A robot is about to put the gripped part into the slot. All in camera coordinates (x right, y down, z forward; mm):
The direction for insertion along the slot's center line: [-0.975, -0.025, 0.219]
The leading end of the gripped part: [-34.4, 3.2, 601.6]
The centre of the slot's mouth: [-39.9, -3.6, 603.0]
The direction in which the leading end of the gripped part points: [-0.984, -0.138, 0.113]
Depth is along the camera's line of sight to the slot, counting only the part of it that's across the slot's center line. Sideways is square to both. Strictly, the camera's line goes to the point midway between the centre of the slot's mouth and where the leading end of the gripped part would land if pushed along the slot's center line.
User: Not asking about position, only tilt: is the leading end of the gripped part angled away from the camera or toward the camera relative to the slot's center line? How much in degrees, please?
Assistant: 6.2 deg toward

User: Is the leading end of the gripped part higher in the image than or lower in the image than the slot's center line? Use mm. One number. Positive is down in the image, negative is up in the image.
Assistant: 7

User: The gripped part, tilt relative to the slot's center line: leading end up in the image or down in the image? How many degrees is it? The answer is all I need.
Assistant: 6.5 deg up
